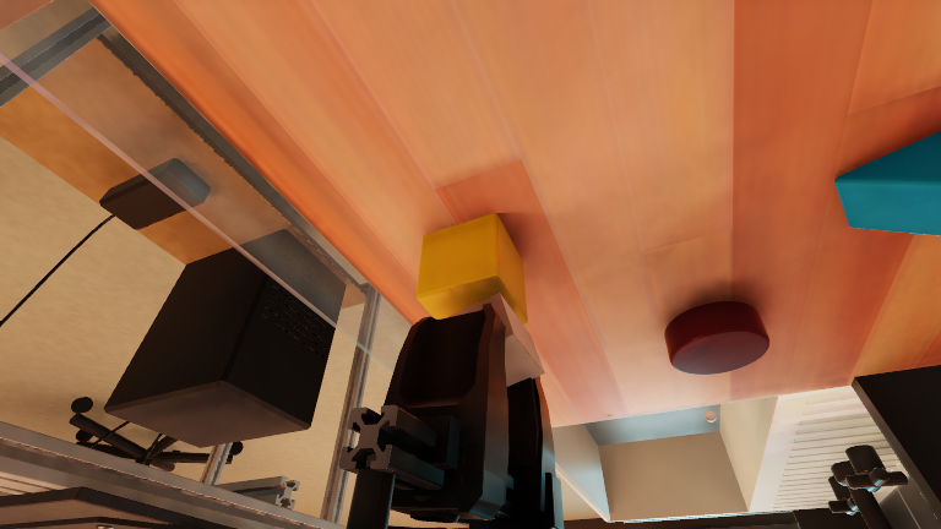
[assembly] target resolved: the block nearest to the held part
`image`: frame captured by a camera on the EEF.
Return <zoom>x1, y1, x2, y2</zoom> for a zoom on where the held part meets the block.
<zoom>360, 200, 580, 420</zoom>
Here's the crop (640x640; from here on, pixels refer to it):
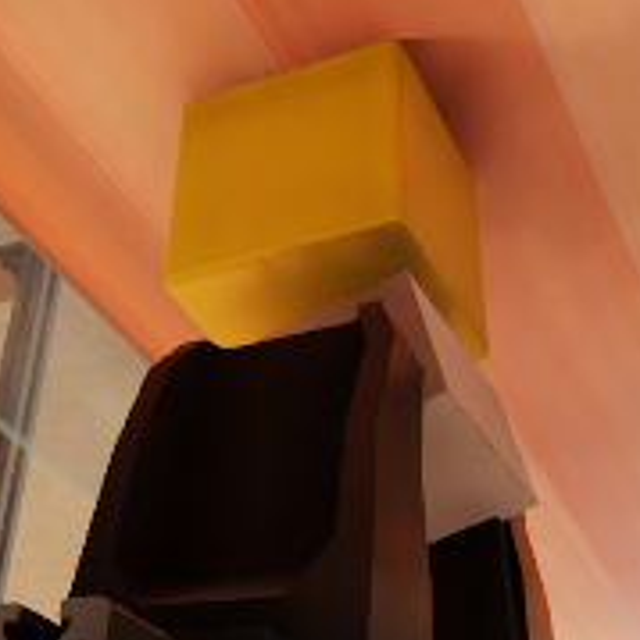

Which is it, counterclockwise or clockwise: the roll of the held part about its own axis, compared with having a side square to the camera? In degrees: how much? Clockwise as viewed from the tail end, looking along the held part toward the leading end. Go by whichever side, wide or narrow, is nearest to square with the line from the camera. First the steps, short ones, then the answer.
Across its leading end, its midline runs from [219, 444] to [456, 336]
Square to the camera, that would run from [206, 427] to [464, 355]
So it's rolled about 16° counterclockwise
=> Counterclockwise, 16°

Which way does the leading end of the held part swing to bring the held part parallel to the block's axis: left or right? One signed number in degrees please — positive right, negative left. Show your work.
Leading end at [335, 391]
10 mm back along its center line: [357, 471]
If it were straight, that would be at [334, 474]
The difference has a component of 22.4 px right
At about 9.71 px/mm, that's 22.4 / 9.71 = 2.3 mm
Its tail end leans asin(2.3 / 10) = 13° that way, so its leading end points left
=> +13

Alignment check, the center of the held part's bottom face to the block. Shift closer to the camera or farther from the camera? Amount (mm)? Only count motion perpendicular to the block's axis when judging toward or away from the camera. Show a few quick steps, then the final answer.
Leading end at [335, 391], block at [330, 326]
Gap along the axis ≈ 10.7 mm
Pushed straight on, it lands at [336, 310]
Its miss has a component of 15.4 px closer to the camera
Scale that way ≈ 4.98 px/mm
Offset = 15.4 / 4.98 = 3.1 mm
=> Farther, 3.1 mm

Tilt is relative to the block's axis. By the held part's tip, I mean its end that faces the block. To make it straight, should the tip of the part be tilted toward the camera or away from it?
The tip should be tilted 2° toward the camera.

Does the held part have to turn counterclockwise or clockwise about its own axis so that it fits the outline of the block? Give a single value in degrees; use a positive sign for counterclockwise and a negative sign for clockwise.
-1

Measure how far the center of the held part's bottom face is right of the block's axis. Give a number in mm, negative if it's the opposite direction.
+0.6
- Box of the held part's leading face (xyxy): [152, 269, 498, 492]
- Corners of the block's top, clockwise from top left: [154, 285], [403, 219], [494, 363], [271, 412]
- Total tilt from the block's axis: 14°
